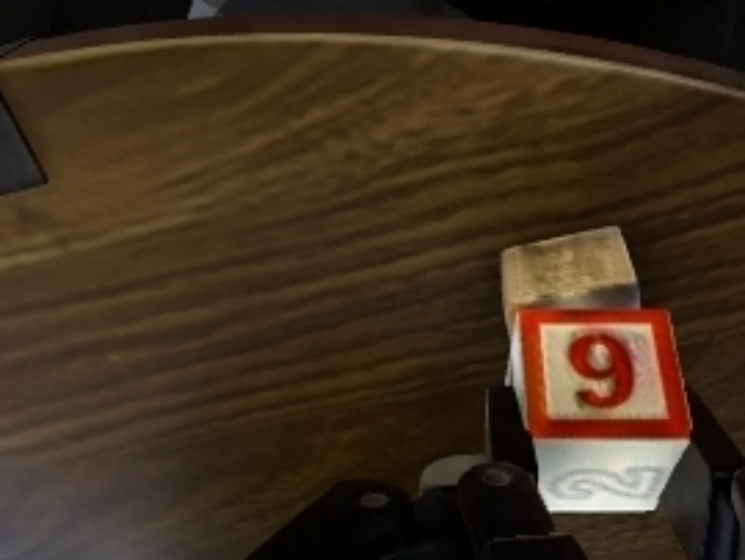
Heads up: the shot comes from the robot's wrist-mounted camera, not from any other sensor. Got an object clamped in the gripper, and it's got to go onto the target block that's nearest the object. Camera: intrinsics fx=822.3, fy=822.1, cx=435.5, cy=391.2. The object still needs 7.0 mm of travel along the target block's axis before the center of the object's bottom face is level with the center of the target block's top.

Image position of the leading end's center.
[580, 352]

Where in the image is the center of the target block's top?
[579, 350]

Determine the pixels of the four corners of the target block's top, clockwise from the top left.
[500, 307], [638, 279], [653, 390], [526, 413]

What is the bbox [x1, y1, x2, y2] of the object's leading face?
[503, 305, 669, 392]

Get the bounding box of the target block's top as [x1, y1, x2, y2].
[500, 279, 653, 413]

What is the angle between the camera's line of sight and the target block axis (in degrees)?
34

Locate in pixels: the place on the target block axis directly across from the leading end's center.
[582, 368]

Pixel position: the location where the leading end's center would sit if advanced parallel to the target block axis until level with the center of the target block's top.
[576, 334]

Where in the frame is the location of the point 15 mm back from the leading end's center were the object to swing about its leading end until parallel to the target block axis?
[587, 394]

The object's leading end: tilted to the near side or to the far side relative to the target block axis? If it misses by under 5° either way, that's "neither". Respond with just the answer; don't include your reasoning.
Near side

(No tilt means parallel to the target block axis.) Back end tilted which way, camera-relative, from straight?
Away from the camera.

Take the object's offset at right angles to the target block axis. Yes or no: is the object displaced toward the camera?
Yes

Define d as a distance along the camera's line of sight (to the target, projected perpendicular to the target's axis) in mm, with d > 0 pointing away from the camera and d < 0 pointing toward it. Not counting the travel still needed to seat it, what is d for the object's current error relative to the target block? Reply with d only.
-4.2

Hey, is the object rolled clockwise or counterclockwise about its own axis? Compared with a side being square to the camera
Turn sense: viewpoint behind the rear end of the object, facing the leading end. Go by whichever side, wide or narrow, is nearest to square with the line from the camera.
Clockwise

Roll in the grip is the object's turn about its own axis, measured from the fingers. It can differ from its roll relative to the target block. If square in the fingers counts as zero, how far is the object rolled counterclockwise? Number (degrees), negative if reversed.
-1

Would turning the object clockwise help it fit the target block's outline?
No.

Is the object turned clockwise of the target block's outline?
Yes.

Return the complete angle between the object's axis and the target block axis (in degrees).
21
